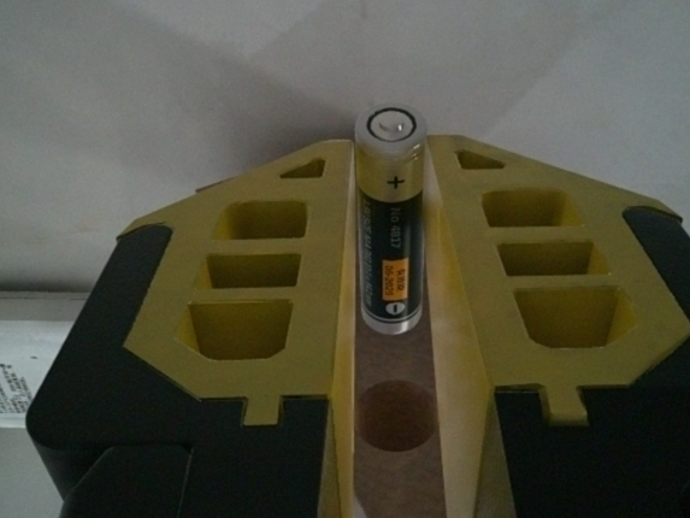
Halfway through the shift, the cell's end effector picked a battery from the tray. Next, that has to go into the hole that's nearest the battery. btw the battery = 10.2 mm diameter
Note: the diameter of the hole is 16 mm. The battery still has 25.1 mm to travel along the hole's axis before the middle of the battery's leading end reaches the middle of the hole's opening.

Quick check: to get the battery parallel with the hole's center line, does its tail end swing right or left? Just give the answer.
left
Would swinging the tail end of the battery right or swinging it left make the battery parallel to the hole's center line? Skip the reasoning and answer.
left
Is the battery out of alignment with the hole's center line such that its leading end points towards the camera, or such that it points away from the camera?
away
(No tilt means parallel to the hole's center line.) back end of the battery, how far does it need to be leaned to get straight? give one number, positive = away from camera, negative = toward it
+5°
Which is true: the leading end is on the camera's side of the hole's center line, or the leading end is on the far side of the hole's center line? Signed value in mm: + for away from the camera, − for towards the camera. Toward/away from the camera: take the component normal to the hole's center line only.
+3
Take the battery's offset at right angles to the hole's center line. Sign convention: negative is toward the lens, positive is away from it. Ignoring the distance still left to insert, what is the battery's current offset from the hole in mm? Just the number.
3
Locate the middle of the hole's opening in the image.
(395, 414)
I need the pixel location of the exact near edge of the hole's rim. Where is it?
(397, 452)
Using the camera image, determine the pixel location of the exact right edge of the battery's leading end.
(421, 311)
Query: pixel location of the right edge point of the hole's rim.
(439, 413)
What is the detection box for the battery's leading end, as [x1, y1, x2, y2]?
[361, 288, 421, 336]
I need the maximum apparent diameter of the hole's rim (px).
86 px
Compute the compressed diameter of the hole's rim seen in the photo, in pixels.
72 px
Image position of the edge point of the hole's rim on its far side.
(394, 380)
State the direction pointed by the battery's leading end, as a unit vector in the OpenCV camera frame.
[0.05, 0.68, 0.73]
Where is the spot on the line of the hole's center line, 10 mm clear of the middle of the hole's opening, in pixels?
(394, 381)
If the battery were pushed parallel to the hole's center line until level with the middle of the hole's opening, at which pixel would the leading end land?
(395, 400)
